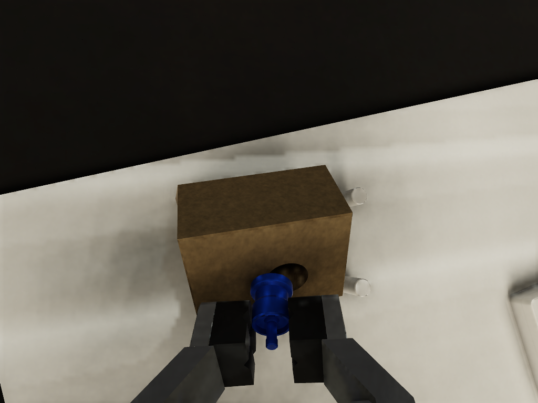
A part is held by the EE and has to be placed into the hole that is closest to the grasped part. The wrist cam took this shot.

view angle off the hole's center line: 50°
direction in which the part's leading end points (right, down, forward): [0.00, -0.63, 0.77]
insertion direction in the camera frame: [-0.18, -0.59, 0.78]
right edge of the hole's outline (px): (308, 272)
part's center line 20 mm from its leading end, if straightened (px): (284, 339)
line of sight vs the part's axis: 52°
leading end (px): (271, 285)
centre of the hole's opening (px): (287, 278)
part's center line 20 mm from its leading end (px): (271, 342)
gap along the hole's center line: 2 mm

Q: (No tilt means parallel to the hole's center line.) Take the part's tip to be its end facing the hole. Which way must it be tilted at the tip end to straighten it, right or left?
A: left

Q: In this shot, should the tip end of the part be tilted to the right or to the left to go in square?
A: It should be tilted to the left.
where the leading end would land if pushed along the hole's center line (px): (270, 282)
